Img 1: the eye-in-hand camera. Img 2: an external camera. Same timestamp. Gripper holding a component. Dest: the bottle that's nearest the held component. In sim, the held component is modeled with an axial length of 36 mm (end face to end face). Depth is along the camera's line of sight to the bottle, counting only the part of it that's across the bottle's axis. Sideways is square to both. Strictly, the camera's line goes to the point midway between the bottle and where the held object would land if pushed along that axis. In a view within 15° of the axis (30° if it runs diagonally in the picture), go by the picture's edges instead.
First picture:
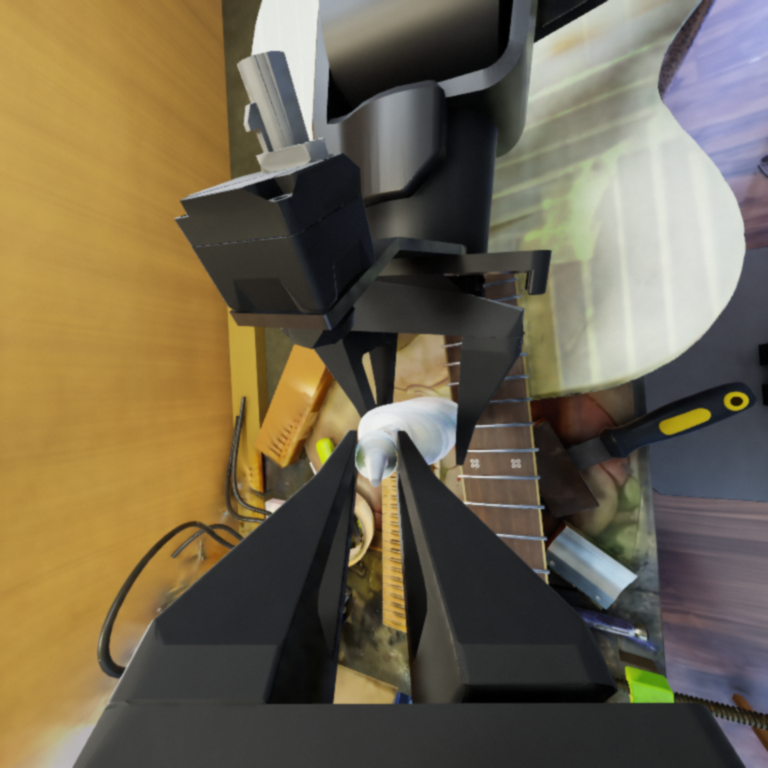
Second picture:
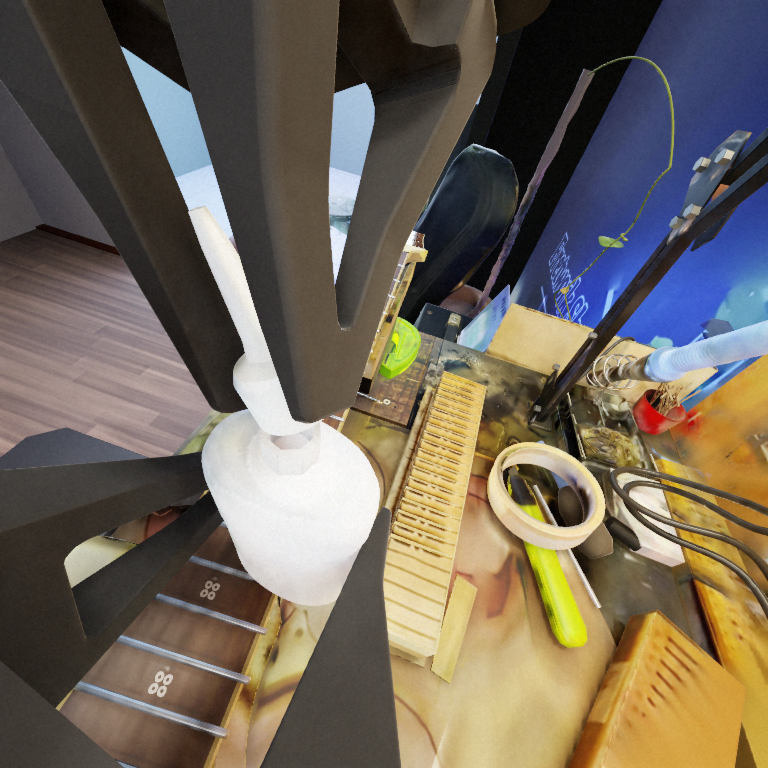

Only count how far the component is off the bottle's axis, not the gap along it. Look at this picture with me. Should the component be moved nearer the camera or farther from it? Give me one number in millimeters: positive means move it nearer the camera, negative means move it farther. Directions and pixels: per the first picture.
+1.5 mm

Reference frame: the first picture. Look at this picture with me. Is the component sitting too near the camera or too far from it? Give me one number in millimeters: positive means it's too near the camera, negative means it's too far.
-1.5 mm

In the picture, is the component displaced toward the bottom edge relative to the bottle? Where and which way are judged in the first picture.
Yes

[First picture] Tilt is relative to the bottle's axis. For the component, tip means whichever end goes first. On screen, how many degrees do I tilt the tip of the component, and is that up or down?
12°, down

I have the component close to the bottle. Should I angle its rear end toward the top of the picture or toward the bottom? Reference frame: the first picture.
Top

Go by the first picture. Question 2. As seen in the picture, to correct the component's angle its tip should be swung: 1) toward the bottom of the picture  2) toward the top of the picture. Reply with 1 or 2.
1

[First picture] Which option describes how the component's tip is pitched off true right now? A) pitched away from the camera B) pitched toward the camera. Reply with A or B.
A

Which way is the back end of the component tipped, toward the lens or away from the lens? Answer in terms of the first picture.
Toward the lens

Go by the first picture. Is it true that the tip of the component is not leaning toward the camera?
Yes
